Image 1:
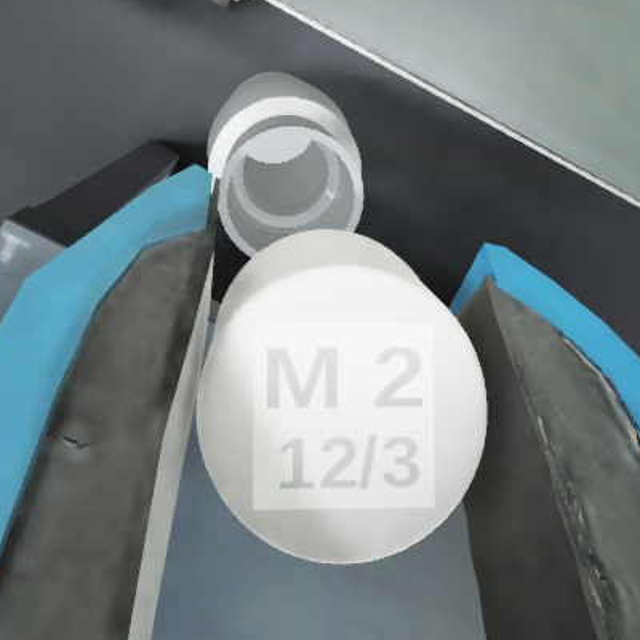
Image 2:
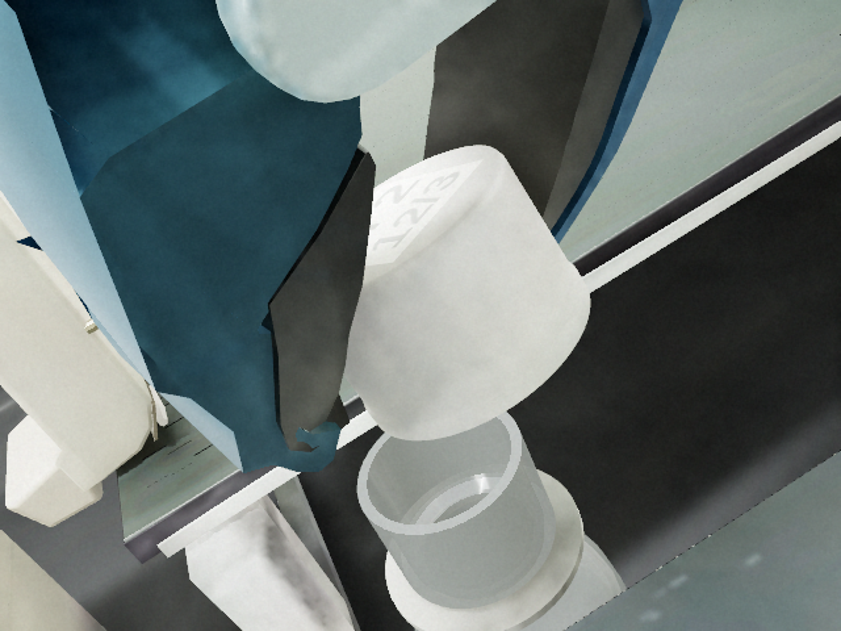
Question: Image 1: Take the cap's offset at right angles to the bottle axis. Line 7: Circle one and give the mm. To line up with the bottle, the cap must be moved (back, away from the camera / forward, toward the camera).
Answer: Forward, toward the camera, 19.5 mm
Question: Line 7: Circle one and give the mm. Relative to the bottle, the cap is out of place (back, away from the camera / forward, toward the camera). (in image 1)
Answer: Back, away from the camera, 19.5 mm
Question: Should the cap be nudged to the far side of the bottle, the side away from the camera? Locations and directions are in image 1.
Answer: No
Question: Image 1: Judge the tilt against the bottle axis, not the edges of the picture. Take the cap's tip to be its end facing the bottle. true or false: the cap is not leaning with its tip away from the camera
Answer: false
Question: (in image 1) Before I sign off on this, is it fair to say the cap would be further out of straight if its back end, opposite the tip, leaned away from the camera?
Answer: No
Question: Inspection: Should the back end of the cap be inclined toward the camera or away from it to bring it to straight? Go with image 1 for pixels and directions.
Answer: The back end should be inclined 12° away from the camera.
